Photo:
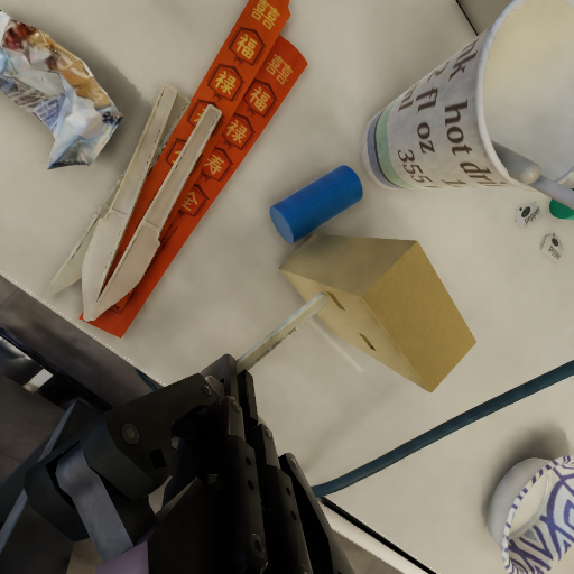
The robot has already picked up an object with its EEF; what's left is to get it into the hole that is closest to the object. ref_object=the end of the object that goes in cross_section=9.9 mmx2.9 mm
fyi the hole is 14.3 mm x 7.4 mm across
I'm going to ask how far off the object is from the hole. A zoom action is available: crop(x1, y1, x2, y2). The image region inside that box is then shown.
crop(260, 230, 380, 350)
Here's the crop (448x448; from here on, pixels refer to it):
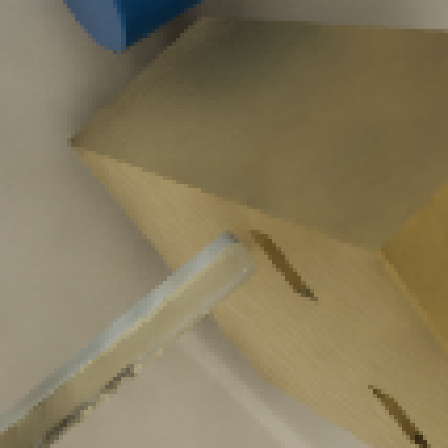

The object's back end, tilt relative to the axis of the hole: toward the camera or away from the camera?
away

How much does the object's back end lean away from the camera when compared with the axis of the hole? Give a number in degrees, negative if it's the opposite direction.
10

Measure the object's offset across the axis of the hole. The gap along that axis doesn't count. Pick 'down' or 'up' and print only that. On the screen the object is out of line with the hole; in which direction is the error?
up

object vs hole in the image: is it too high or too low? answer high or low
high

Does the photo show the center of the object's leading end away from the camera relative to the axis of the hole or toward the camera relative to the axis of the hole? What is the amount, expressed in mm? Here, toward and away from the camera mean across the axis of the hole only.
Can't tell exactly from this view: probably between 4.0 mm toward and 8.0 mm away. I'd look again from closer, or from another side.

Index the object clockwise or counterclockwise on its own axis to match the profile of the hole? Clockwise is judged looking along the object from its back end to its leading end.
counterclockwise
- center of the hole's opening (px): (283, 265)
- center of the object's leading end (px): (244, 248)
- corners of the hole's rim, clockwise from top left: (245, 227), (269, 236), (321, 304), (296, 292)
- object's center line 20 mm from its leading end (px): (143, 333)
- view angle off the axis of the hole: 77°
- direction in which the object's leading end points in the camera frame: [0.77, -0.64, -0.02]
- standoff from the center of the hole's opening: 2.0 mm
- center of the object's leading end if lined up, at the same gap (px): (273, 274)
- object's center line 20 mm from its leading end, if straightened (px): (150, 340)
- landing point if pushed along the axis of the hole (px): (254, 239)
